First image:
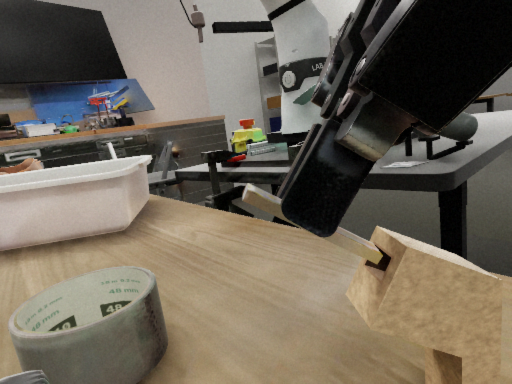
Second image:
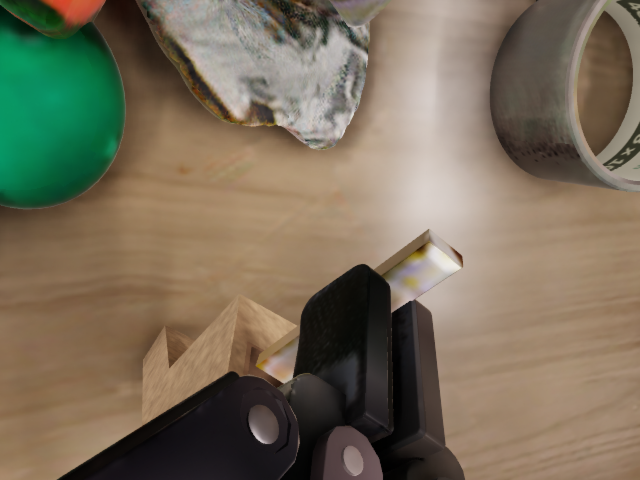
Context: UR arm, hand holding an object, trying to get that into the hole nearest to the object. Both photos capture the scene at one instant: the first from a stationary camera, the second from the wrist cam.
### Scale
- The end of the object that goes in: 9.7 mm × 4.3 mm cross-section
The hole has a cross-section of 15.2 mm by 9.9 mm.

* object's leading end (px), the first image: (376, 253)
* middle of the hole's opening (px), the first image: (377, 261)
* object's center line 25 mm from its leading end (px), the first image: (320, 227)
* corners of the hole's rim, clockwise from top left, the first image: (374, 243), (391, 257), (380, 280), (364, 264)
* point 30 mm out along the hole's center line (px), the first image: (309, 238)
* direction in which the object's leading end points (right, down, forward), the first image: [0.90, 0.43, 0.12]
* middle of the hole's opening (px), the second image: (273, 372)
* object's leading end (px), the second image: (271, 370)
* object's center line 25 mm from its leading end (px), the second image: (337, 323)
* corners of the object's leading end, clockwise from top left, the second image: (259, 353), (287, 374), (283, 386), (255, 366)
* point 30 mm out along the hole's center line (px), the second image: (346, 306)
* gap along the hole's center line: 4 mm
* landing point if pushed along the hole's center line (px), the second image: (263, 377)
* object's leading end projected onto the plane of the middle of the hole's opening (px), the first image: (384, 256)
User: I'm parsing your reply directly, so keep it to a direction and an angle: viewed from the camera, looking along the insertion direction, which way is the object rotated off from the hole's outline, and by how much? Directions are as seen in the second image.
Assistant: clockwise 9°
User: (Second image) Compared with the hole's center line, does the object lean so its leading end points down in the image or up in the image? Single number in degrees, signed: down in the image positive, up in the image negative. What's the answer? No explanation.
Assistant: -5
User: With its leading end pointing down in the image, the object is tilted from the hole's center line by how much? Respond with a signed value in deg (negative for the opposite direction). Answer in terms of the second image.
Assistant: -5
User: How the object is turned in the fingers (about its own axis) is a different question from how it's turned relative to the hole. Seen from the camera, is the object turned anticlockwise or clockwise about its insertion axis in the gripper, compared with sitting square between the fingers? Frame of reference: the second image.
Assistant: Clockwise
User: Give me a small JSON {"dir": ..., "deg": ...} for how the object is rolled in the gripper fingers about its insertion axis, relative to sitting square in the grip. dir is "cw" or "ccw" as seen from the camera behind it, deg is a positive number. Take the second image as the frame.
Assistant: {"dir": "cw", "deg": 8}
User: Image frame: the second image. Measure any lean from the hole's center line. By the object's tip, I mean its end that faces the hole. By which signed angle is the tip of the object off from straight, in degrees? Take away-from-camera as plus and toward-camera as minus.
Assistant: +3°
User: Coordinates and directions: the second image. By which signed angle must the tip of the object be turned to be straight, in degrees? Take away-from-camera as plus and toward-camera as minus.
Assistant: -3°
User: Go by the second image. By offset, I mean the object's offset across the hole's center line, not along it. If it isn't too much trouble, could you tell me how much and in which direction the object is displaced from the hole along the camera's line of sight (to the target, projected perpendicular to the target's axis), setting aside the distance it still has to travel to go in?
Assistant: 5 mm toward the camera
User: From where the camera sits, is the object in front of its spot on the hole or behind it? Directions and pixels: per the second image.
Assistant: in front
